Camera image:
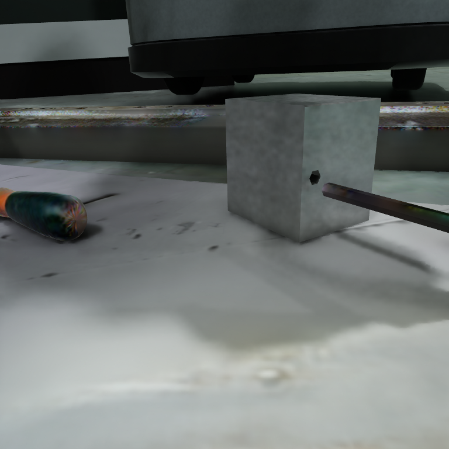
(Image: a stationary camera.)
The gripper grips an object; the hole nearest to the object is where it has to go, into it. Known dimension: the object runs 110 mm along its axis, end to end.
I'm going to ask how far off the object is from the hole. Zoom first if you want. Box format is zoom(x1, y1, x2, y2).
zoom(280, 110, 400, 230)
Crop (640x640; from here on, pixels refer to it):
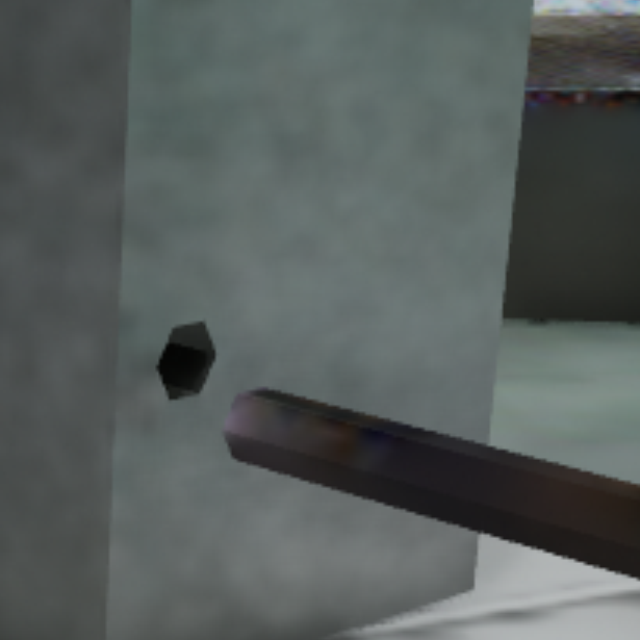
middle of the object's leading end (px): [247, 423]
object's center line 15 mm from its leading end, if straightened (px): [416, 471]
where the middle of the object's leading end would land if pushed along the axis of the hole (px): [182, 404]
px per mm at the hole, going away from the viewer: 9.4
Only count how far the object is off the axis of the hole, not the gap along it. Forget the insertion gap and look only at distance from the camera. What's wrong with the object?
Too far from the camera.
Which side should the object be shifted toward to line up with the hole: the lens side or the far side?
the lens side
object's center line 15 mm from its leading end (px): [417, 470]
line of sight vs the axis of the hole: 47.5°
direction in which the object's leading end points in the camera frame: [-0.56, -0.27, 0.78]
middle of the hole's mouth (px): [186, 360]
